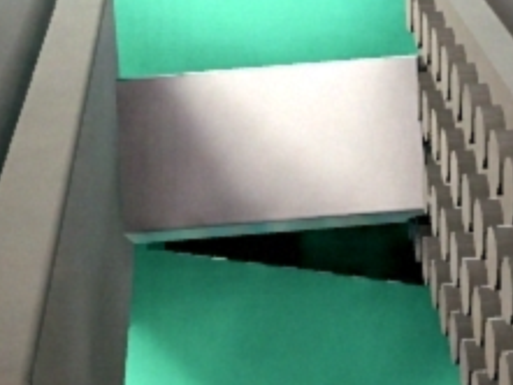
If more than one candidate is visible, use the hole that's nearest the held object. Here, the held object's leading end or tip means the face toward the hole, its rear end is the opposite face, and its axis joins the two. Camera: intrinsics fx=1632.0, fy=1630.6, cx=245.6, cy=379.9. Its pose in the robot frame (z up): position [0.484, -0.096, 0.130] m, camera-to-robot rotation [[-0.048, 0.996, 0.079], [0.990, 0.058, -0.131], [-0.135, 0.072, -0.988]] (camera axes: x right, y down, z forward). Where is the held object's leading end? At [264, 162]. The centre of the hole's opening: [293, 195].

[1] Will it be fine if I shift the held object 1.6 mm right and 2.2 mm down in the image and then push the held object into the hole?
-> No. Tilt the held object's rear end 9° left, pivoting on its leading end. Roll it 12° clockwise, as seen from its rear end. Then make that move, and push it straight in.
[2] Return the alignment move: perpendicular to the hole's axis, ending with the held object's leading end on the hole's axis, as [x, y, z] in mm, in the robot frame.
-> [2.1, 1.7, 0.0]
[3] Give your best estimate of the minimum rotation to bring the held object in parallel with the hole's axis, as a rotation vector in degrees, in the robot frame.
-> [9, 2, 0]
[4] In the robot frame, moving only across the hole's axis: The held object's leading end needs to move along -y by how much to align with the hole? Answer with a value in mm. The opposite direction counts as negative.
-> -1.7
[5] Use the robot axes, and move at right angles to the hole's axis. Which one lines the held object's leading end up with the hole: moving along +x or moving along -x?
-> +x
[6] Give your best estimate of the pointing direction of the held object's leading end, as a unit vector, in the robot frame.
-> [0.04, -0.15, -0.99]
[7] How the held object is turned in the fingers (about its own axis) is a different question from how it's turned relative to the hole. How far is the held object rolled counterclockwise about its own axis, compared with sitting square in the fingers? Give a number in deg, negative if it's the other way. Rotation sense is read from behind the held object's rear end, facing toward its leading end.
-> 1
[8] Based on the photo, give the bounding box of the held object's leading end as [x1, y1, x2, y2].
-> [118, 80, 409, 243]
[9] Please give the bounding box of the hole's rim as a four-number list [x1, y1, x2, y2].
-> [146, 104, 444, 286]
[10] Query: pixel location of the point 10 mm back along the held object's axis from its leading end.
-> [268, 147]
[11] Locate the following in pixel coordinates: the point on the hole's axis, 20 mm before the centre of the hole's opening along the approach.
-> [258, 182]
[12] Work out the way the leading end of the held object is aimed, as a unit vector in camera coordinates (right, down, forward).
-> [-0.02, -0.04, 1.00]
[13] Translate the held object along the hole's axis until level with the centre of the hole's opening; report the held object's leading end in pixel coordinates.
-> [271, 165]
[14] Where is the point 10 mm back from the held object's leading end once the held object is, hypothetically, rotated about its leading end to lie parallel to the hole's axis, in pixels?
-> [245, 153]
